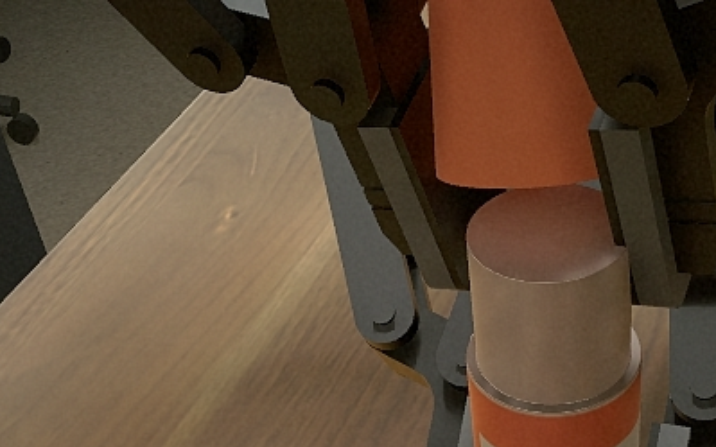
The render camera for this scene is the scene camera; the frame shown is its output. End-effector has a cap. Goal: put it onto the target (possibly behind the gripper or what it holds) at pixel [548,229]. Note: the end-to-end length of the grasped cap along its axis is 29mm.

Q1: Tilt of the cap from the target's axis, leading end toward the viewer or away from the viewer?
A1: Toward

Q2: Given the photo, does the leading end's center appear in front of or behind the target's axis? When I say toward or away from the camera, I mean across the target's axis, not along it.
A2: Behind
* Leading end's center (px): (529, 169)
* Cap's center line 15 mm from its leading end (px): (526, 63)
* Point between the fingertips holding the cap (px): (559, 227)
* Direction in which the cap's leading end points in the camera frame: [0.09, 0.94, 0.32]
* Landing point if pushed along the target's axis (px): (531, 205)
